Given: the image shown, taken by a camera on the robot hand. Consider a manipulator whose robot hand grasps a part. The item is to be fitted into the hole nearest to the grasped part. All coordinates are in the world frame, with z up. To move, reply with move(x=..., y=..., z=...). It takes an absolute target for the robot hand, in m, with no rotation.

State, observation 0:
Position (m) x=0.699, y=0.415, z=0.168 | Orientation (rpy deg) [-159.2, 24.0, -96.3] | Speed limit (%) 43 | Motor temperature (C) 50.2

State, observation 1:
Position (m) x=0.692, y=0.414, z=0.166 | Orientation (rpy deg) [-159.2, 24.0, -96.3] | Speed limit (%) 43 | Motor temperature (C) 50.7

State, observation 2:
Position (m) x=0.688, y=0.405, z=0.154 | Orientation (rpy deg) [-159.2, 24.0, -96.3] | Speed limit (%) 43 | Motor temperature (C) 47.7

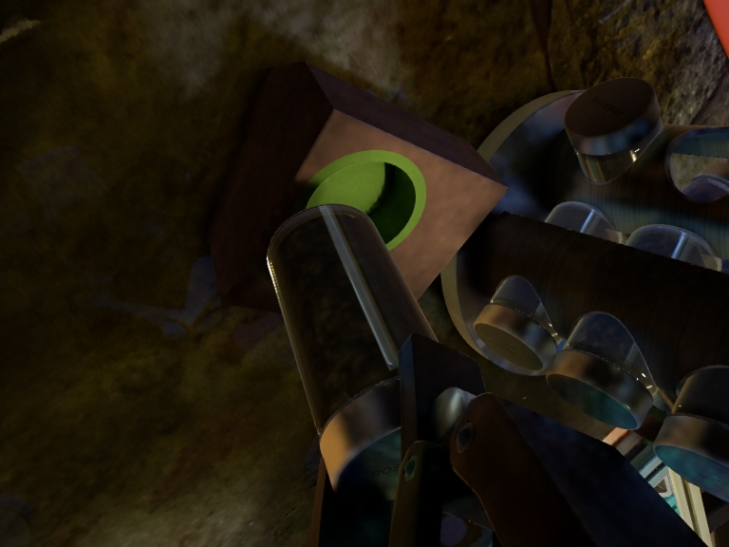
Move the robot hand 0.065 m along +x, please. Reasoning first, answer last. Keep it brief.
Now at x=0.688, y=0.405, z=0.154
Move by x=0.065, y=0.000, z=0.000
x: 0.688 + 0.065 = 0.753
y: 0.405 + 0.000 = 0.405
z: 0.154 + 0.000 = 0.154
Answer: move(x=0.753, y=0.405, z=0.154)

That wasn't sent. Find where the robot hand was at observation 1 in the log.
x=0.692, y=0.414, z=0.166
